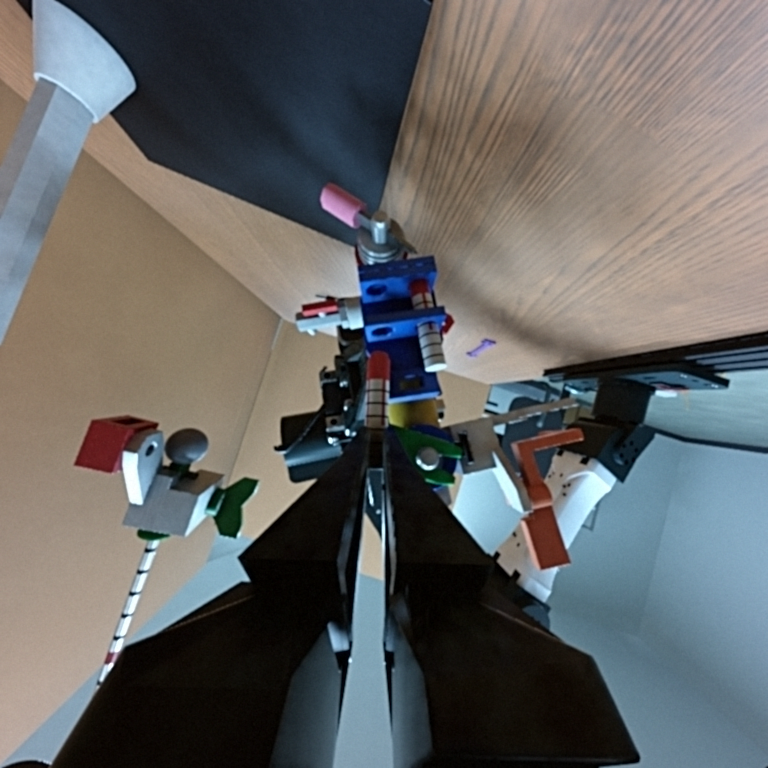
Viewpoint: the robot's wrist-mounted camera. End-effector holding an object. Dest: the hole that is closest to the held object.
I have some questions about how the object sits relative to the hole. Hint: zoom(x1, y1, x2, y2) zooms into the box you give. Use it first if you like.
zoom(300, 310, 470, 480)
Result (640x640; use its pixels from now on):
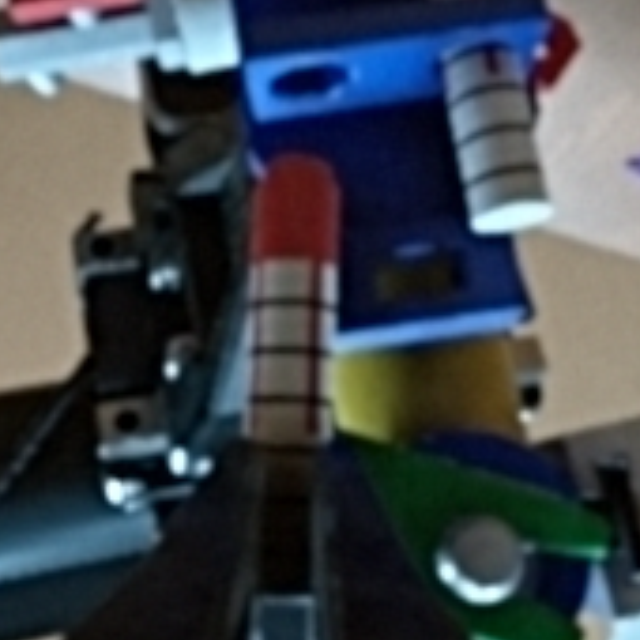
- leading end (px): [297, 164]
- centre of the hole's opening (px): [311, 82]
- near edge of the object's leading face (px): [295, 152]
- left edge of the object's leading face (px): [262, 164]
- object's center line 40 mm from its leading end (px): [284, 535]
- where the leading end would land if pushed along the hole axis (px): [282, 64]
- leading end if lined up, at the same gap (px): [327, 177]
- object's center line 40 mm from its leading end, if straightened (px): [354, 531]
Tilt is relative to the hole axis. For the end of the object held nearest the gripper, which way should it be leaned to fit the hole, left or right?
right
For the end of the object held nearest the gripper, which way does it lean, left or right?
left
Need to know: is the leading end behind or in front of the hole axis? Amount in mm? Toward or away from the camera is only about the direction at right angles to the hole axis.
in front, 6.3 mm
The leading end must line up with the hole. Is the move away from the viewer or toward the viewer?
away
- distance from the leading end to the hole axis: 7.0 mm
